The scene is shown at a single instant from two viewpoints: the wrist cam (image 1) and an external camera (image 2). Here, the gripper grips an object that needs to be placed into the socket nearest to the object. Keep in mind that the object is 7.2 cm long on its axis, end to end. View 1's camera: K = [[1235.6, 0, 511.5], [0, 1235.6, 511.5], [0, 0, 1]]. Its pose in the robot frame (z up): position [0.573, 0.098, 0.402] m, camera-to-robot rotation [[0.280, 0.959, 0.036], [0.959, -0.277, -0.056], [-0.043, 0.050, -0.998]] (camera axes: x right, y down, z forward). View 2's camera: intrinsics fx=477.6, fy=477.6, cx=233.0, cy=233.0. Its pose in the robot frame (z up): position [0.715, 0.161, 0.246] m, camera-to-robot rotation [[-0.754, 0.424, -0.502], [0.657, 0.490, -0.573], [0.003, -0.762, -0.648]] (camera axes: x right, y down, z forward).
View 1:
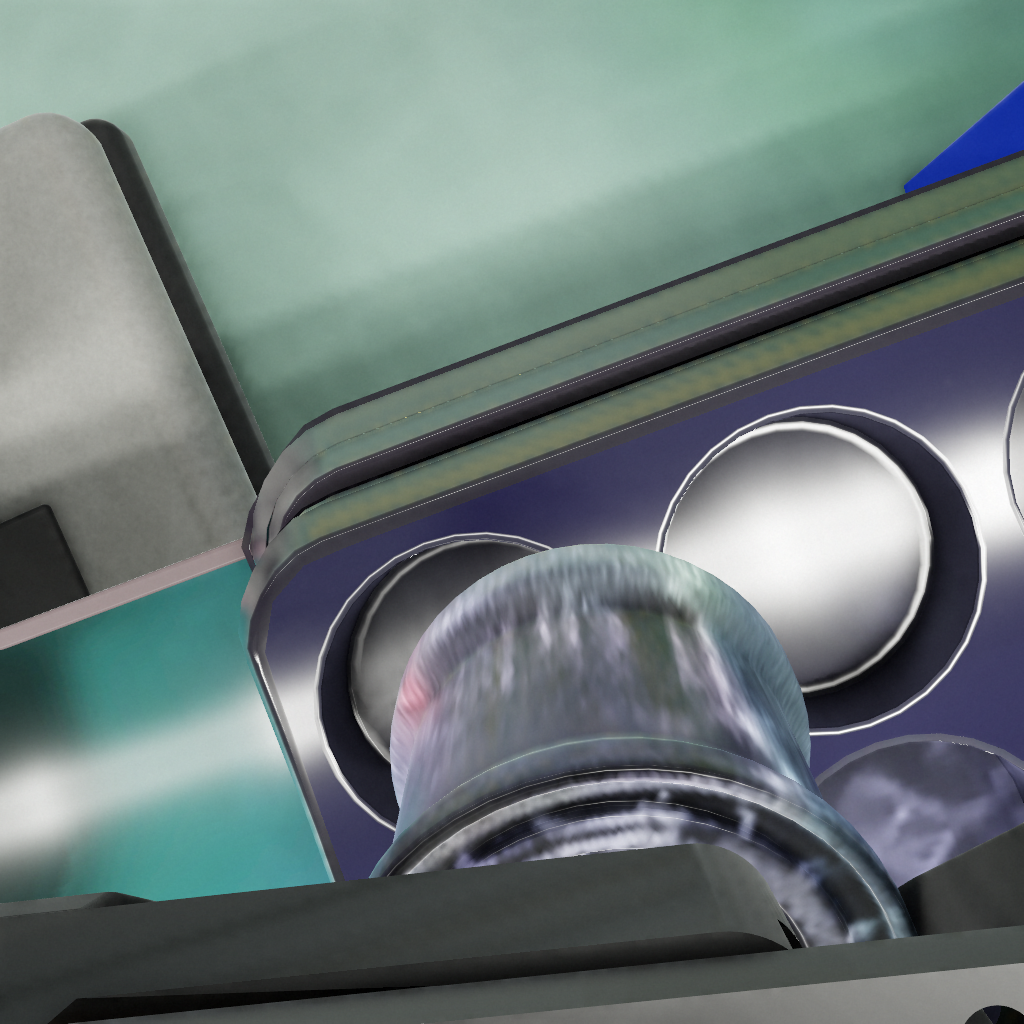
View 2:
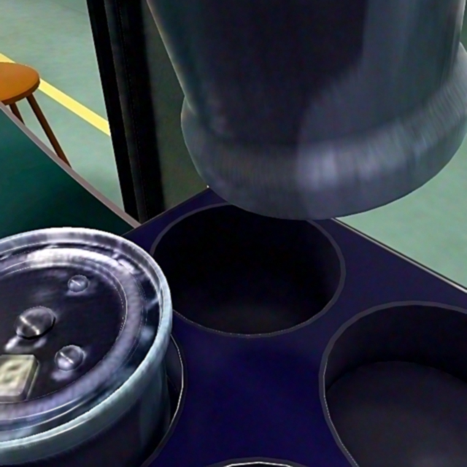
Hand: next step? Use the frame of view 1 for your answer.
Swing the object's tail end 16 deg toward the top of the picture, pivoting on its leading end. Shift the object 26.4 mm left and 7.8 mm toward the bottom of the picture. Then push it straight in.
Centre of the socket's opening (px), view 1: (475, 692)
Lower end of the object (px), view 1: (596, 728)
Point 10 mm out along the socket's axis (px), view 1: (472, 701)
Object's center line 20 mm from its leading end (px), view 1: (603, 790)
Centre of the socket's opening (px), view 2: (245, 259)
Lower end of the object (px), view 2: (321, 121)
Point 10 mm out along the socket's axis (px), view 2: (246, 240)
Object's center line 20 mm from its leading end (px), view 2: (311, 52)
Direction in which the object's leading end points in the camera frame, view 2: [0.24, 0.63, 0.73]
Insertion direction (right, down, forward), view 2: [0.00, 0.76, 0.65]
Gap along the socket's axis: 69.9 mm
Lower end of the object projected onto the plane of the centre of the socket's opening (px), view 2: (297, 299)
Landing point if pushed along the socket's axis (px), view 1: (588, 660)
